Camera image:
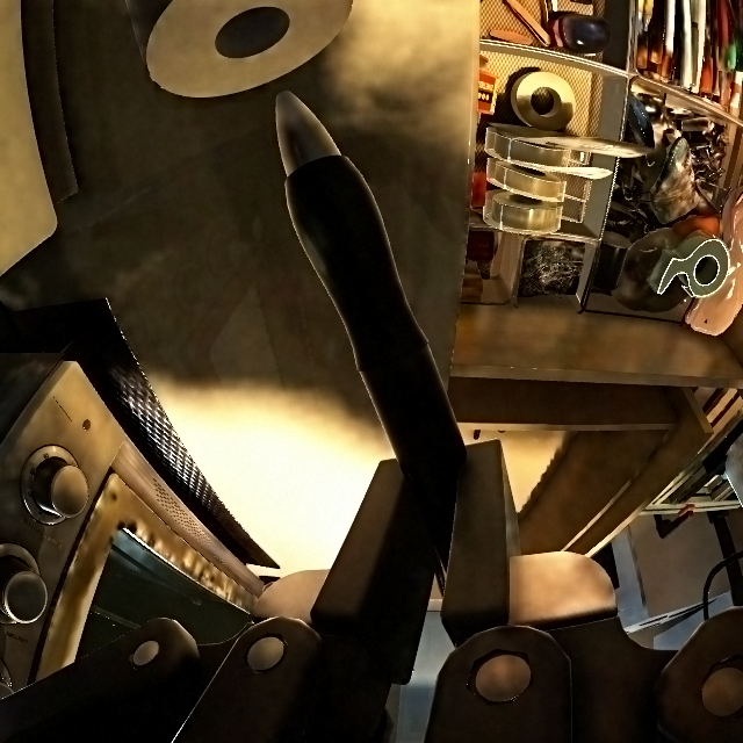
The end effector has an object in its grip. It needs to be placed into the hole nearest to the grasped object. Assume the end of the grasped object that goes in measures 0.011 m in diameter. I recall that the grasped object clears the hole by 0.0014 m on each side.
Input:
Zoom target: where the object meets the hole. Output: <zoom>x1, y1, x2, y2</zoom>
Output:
<zoom>80, 0, 490, 410</zoom>
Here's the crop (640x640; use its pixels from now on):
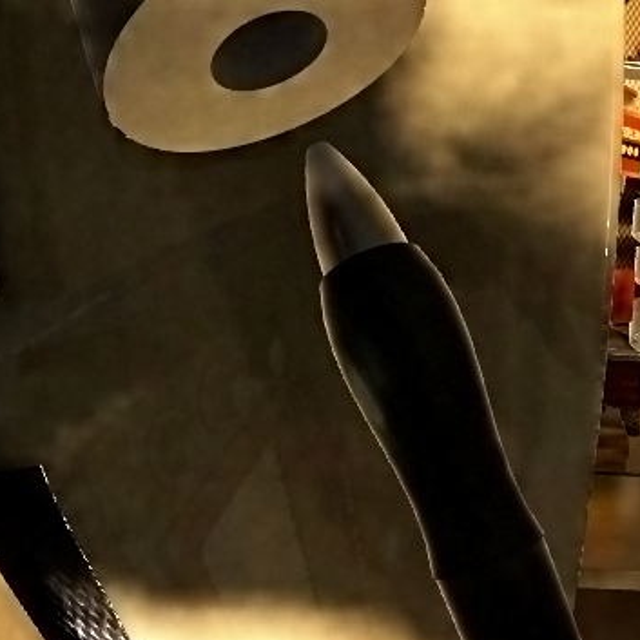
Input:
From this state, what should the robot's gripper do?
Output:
Swing the object's tail end 2° right and 3° farther from the camera, pivoting on its leading end. Move the object 2.2 mm closer to the camera. Then slide it straight in.
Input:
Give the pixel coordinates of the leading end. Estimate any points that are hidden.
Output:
x=317, y=146
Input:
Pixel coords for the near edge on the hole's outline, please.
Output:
x=252, y=19
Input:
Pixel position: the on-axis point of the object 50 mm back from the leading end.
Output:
x=492, y=572
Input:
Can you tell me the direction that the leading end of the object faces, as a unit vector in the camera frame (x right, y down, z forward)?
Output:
[-0.37, -0.91, -0.20]
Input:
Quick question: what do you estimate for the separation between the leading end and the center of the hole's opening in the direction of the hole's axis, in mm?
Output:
14.4 mm
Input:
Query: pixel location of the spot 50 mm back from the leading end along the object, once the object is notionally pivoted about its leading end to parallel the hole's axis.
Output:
x=506, y=559
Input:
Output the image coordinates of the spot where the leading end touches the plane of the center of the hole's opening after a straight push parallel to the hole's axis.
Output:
x=274, y=62
